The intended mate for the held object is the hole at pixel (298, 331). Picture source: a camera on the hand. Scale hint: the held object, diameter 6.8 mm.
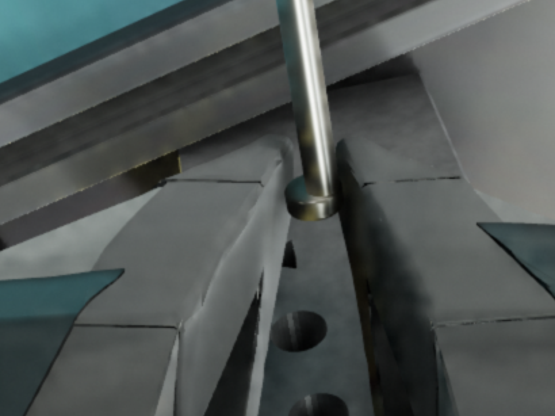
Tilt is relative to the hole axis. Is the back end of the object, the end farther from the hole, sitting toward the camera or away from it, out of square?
Away from it
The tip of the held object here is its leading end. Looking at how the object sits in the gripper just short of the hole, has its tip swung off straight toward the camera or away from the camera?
Its tip has swung 7° toward the camera.
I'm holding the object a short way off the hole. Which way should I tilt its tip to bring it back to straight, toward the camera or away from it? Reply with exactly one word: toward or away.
away
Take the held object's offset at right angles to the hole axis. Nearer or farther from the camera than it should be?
nearer
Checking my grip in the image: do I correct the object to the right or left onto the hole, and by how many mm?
Left, 4.6 mm
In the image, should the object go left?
Yes
